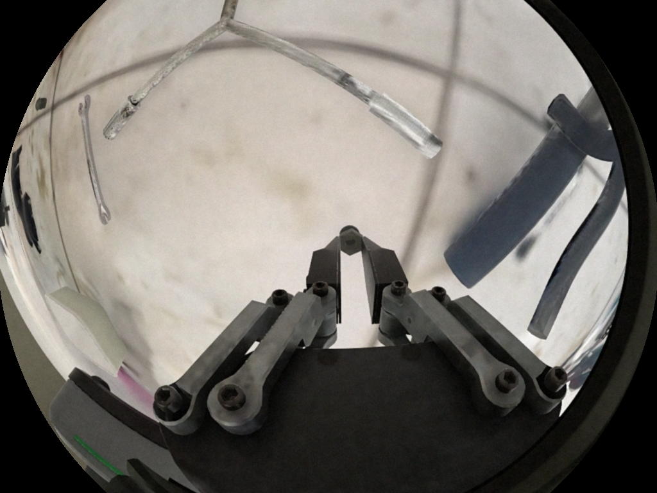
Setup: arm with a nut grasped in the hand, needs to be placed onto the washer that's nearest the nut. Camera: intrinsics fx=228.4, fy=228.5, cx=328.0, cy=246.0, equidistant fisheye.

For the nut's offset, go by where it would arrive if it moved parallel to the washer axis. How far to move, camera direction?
1.5 mm toward the camera.
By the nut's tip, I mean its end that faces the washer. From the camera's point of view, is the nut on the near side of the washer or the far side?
The far side.
